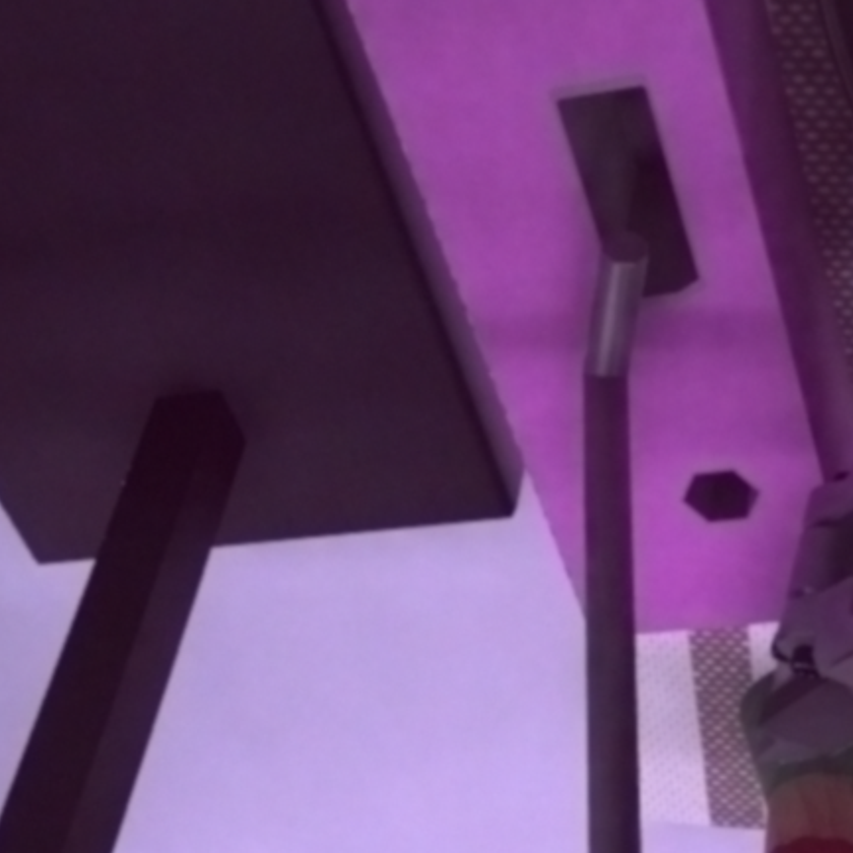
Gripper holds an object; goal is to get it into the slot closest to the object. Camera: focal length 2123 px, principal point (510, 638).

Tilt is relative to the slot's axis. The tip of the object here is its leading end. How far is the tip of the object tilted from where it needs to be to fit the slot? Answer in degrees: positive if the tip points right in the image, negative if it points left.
-8°
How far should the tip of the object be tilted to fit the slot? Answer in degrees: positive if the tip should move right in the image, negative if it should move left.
+8°
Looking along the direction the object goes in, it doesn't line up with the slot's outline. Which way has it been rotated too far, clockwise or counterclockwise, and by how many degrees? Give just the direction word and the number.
clockwise 21
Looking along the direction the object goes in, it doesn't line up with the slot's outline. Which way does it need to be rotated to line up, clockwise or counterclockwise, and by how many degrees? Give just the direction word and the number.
counterclockwise 21
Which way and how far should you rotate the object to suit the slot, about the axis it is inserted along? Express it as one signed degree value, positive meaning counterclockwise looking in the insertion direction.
+21°
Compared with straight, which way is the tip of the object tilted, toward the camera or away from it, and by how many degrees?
Toward the camera, 6°
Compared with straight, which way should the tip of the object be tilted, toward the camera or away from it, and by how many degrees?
Away from the camera, 6°
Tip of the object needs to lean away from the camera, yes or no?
Yes
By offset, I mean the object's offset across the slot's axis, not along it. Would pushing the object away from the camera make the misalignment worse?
Yes
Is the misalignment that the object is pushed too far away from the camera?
Yes
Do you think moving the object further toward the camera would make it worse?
No
